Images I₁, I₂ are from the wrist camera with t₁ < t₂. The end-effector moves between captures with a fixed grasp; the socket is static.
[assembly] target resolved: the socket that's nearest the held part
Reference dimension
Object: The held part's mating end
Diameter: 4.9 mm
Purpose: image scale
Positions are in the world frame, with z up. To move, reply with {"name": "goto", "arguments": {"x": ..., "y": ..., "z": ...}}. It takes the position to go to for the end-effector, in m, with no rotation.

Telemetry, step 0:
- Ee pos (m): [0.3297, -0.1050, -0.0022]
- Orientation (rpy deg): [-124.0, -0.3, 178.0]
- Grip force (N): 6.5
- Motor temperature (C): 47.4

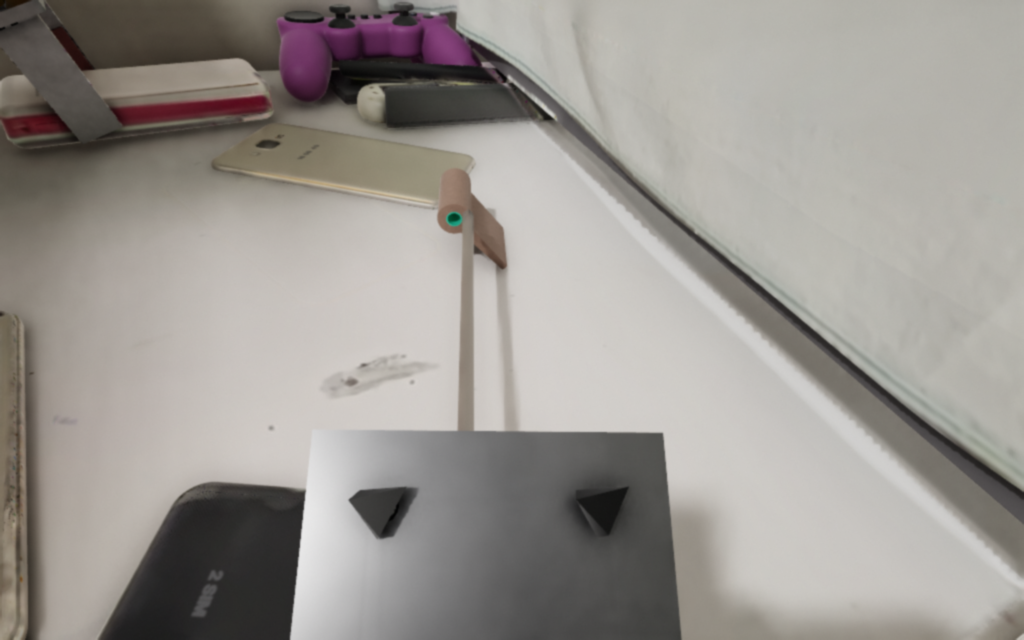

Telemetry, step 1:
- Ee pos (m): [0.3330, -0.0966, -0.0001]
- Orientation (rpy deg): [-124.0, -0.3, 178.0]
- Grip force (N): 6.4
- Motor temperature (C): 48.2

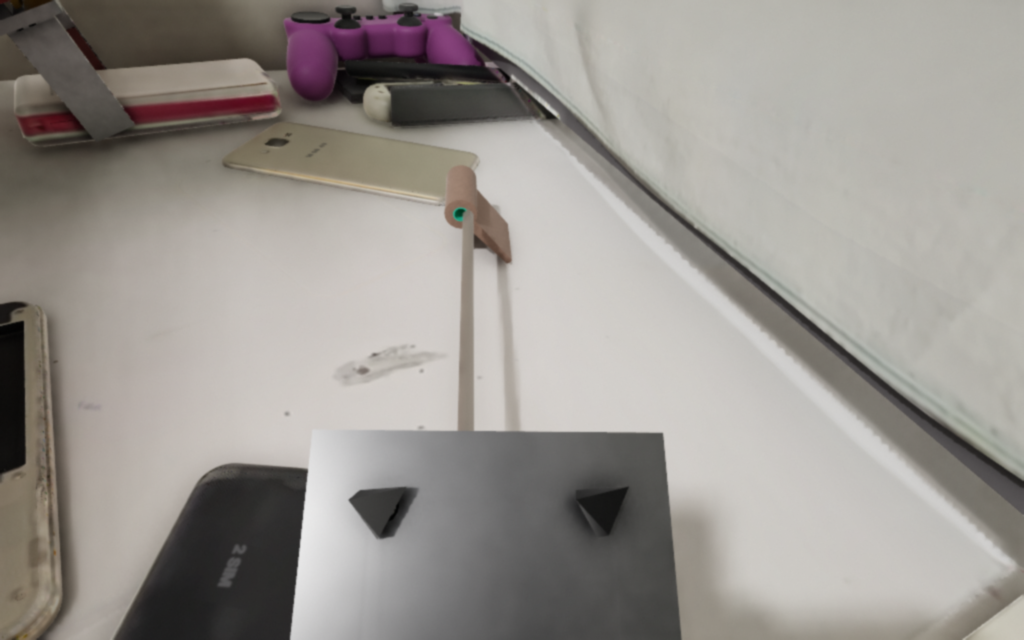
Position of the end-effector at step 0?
[0.3297, -0.1050, -0.0022]
